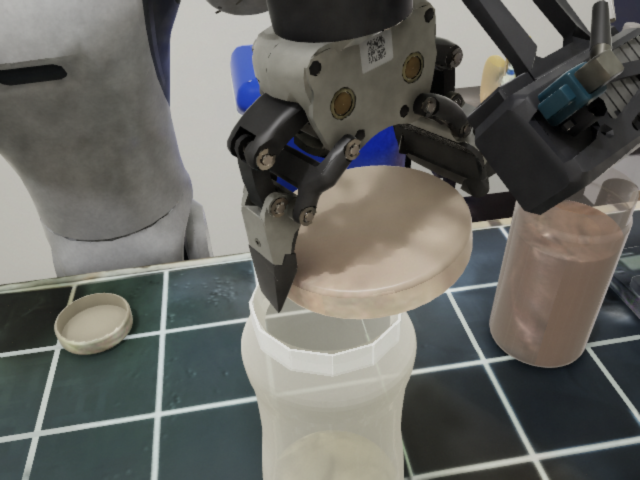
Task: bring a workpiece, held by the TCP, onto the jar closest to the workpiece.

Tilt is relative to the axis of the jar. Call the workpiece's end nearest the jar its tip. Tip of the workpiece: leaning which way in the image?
Right
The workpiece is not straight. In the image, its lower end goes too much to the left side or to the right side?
right
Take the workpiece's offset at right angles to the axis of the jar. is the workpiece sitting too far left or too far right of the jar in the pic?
too far right
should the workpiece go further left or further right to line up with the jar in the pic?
further left
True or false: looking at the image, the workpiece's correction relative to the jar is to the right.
False
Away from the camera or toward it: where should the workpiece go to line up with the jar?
Toward it
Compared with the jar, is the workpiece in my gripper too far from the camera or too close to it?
It's too far from the camera.
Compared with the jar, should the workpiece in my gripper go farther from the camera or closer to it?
It should go closer to the camera.
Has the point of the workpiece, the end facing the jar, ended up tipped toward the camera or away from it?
Away from it
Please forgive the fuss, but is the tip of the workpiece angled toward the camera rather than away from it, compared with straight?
No
